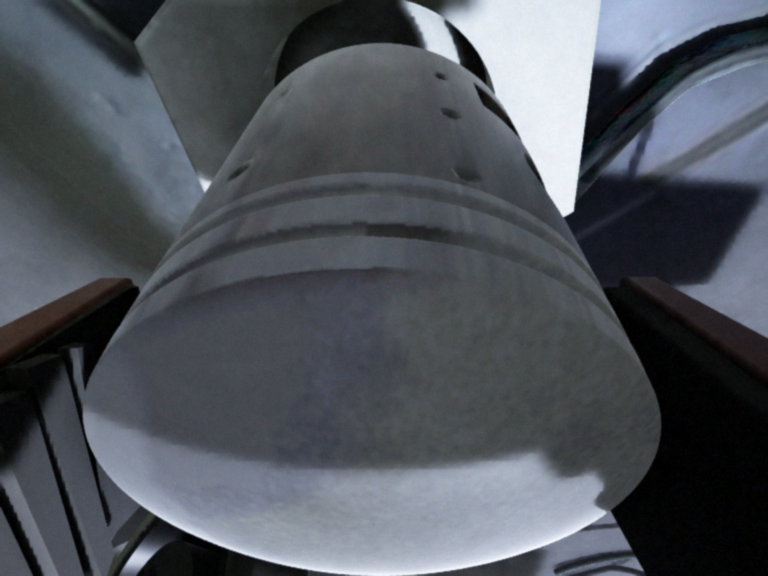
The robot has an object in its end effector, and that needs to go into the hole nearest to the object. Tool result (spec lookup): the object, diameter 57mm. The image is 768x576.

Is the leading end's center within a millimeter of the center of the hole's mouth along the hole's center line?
No

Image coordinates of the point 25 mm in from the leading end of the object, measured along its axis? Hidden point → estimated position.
(379, 271)

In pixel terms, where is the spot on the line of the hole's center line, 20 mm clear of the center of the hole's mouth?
(372, 175)

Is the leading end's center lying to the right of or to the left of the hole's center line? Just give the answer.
Right

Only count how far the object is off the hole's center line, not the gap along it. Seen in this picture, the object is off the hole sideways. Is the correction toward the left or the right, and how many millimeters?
Toward the left, 3 mm

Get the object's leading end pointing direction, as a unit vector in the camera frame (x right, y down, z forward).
[0.02, -0.65, 0.76]

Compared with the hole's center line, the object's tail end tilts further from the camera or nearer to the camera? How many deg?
Nearer, 0.5°

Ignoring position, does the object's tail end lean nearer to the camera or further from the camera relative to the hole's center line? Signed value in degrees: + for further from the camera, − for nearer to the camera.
-0.5

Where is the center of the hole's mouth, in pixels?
(376, 136)

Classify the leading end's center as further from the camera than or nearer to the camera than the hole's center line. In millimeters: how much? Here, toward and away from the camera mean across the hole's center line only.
Further, 2 mm

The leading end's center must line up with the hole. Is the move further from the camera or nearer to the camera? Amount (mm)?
Nearer, 2 mm

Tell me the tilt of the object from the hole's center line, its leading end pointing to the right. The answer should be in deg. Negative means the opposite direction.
-1.3

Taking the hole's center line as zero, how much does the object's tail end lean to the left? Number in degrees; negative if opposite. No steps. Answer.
-1.3
